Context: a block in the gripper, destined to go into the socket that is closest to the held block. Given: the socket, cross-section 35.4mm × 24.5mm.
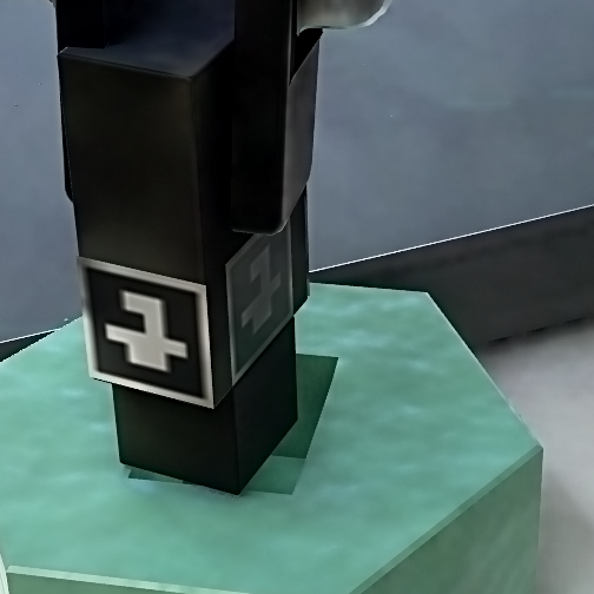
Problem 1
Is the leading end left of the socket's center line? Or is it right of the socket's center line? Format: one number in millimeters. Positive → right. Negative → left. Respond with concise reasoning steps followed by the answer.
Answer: Leading end at (210, 441), socket at (238, 414)
Gap along the axis ≈ 0.5 mm
Pushed straight in, it lands at (210, 444)
Its miss has a component of 29.6 px left
Scale that way ≈ 6.72 px/mm
Offset = 29.6 / 6.72 = 4.4 mm
Answer: -4.4

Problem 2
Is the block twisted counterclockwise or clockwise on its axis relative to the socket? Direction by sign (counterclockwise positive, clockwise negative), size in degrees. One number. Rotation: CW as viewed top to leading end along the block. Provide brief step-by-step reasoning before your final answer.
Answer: Across its leading end, its midline runs from (152, 426) to (269, 457)
Matched to the socket, that would run from (146, 435) to (274, 448)
So it's rolled about 14° clockwise
Answer: -14

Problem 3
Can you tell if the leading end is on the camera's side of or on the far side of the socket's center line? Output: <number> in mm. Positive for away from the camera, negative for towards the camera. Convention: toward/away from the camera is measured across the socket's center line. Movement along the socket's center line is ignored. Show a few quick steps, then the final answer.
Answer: Leading end at (210, 441), socket at (238, 414)
Gap along the axis ≈ 0.5 mm
Pushed straight in, it lands at (210, 444)
Its miss has a component of 27.9 px towards the camera
Scale that way ≈ 3.97 px/mm
Offset = 27.9 / 3.97 = 7.0 mm
Answer: -7.0

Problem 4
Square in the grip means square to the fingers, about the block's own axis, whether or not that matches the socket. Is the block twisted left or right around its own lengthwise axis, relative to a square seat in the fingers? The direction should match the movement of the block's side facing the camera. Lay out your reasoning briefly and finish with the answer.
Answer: Across its leading end, its midline runs from (152, 426) to (269, 457)
Square in the fingers, that would run from (146, 435) to (274, 448)
So it's rolled about 14° left
Answer: left

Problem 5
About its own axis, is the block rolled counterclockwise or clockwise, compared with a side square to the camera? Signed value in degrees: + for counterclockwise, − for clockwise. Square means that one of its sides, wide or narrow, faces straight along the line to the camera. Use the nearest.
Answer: -30
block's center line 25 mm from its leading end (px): (200, 298)
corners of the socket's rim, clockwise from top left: (189, 343), (340, 357), (293, 495), (126, 477)
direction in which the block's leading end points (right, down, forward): [0.03, 0.83, 0.56]
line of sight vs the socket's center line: 54°
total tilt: 0°
